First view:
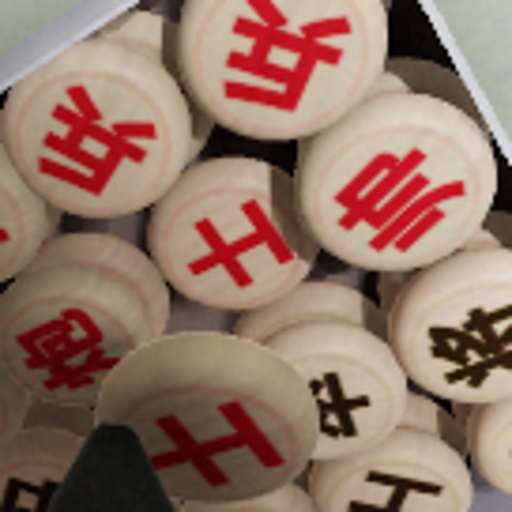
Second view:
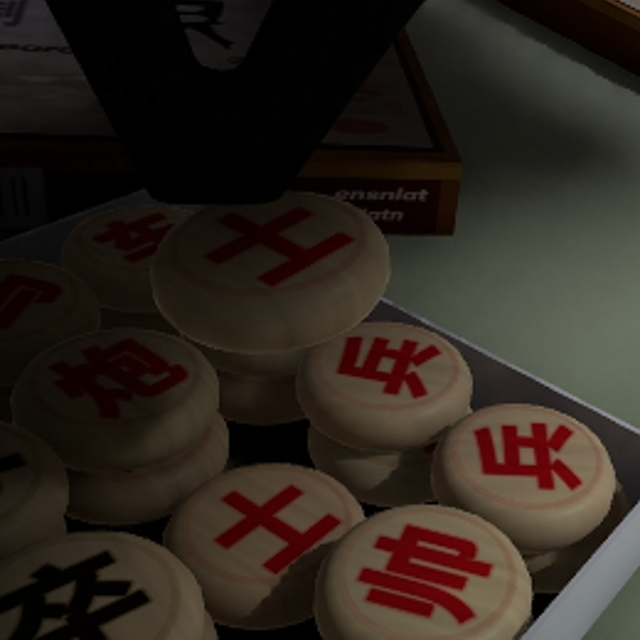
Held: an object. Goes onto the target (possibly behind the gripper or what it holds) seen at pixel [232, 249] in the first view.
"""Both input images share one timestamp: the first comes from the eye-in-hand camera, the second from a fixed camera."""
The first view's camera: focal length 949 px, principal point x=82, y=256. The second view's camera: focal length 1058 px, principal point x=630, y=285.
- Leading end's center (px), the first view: x=207, y=396
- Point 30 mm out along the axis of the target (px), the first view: x=227, y=375
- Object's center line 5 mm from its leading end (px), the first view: x=205, y=428
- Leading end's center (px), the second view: x=277, y=295
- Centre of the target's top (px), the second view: x=269, y=520
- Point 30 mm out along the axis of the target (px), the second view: x=273, y=341
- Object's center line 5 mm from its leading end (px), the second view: x=272, y=260
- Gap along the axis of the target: 35.1 mm
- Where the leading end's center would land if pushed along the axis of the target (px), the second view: x=271, y=506
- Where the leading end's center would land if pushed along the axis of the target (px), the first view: x=216, y=244
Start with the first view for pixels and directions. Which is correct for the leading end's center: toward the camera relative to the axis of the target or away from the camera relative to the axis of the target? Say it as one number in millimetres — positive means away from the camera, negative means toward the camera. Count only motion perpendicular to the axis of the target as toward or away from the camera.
-0.9
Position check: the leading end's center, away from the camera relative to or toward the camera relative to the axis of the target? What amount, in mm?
Toward, 0.9 mm
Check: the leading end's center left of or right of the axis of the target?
Left
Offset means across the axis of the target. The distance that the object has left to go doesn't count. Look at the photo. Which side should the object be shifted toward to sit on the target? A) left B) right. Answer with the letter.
B
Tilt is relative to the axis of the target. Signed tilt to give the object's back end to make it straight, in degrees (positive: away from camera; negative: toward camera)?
-7.7°
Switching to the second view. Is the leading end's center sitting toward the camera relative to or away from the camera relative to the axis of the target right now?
Away
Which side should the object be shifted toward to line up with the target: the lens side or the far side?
the lens side
